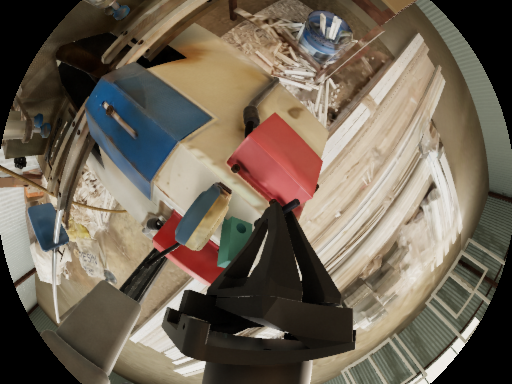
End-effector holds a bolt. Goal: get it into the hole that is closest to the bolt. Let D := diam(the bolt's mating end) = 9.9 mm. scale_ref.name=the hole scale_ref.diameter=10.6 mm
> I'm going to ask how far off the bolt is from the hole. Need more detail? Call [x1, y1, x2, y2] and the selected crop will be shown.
[190, 170, 290, 270]
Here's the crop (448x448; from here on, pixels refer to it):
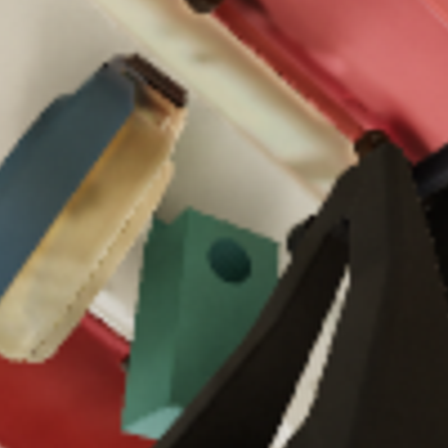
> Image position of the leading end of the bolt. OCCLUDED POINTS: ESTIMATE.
x=306, y=247
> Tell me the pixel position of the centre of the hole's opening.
x=229, y=260
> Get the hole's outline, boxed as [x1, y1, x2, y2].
[207, 237, 251, 284]
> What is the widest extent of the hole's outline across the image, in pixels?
51 px
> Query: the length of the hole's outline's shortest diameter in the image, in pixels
38 px
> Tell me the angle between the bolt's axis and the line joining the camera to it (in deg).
41 degrees
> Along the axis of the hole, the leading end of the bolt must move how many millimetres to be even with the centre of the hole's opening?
18.6 mm
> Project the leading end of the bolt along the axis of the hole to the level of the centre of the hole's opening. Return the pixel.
x=255, y=283
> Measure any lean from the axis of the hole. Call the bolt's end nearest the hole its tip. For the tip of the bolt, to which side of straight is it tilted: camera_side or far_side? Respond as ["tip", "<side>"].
["tip", "far_side"]
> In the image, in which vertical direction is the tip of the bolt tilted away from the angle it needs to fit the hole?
Up
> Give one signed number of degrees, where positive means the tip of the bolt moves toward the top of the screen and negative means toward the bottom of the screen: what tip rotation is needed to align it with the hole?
-3
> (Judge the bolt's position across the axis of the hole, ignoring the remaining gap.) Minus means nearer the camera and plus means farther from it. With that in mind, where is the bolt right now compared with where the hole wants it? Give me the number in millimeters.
+2.1 mm
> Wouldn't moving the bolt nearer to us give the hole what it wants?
Yes
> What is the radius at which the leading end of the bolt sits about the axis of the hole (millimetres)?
7.2 mm
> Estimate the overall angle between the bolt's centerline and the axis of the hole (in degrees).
5 degrees
